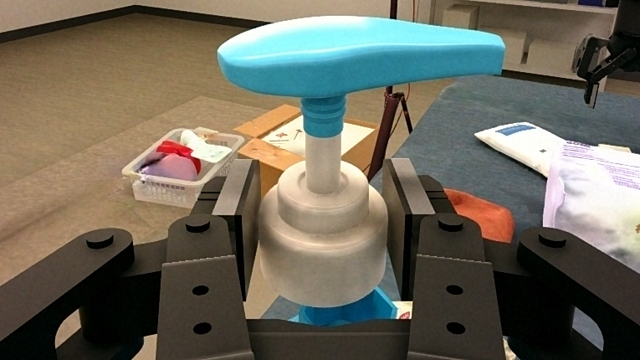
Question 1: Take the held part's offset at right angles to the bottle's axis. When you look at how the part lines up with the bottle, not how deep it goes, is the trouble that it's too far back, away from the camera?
No

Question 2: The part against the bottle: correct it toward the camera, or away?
away

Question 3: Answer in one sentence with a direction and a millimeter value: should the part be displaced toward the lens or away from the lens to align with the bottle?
It should be displaced 3.6 mm away from the lens.

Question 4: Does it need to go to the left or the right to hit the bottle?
right

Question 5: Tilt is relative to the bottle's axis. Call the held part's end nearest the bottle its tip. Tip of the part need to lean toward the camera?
Yes

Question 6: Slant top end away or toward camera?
away

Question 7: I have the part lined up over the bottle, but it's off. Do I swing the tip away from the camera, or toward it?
Toward the camera.
